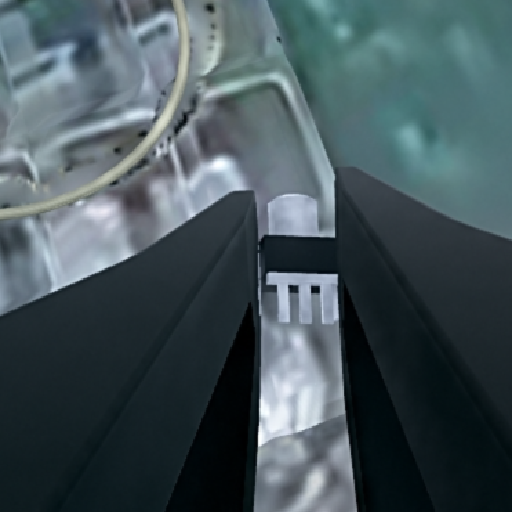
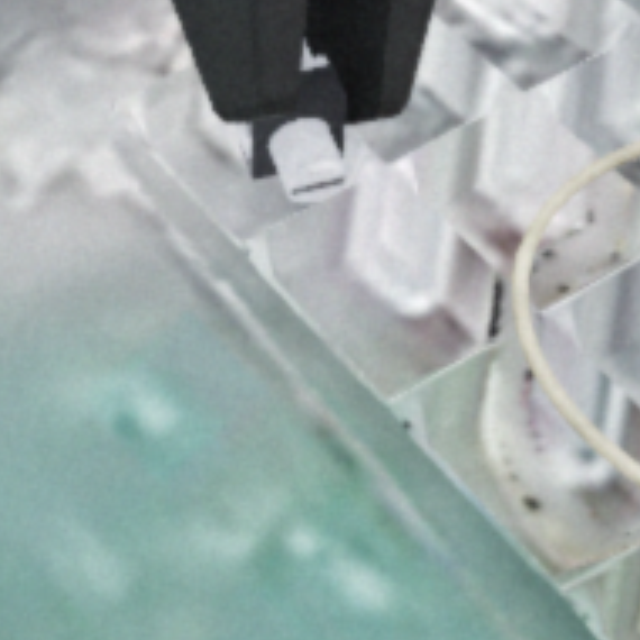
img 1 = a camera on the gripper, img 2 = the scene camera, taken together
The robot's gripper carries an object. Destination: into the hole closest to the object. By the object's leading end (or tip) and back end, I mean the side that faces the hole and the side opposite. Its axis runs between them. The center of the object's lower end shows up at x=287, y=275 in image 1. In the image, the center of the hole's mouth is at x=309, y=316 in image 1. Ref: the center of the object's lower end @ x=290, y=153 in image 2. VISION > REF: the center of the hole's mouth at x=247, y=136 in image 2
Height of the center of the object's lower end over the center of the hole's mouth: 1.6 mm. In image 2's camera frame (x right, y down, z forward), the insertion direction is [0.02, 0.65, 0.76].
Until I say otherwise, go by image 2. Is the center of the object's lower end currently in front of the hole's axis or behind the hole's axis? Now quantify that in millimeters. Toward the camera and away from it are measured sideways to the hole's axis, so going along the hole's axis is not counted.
In front, 4 mm
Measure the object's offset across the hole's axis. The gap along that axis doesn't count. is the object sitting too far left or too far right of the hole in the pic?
too far right
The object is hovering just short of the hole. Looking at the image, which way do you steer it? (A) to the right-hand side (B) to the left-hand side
B
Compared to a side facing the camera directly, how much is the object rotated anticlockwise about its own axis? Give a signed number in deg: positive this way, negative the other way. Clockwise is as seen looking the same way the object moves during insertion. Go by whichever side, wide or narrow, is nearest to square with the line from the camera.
19
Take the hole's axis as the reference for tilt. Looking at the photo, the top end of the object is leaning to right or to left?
left
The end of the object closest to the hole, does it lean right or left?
It leans right.
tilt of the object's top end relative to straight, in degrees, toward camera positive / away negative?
+6°
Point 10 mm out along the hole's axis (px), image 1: x=323, y=304
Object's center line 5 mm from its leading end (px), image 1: x=295, y=265
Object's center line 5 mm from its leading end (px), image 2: x=292, y=121
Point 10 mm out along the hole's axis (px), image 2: x=253, y=65
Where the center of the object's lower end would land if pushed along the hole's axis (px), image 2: x=289, y=163
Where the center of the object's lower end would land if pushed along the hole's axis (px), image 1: x=285, y=277
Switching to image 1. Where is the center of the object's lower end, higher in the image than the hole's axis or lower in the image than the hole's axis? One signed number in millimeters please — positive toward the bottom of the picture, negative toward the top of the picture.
-5
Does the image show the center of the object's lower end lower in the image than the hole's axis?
No
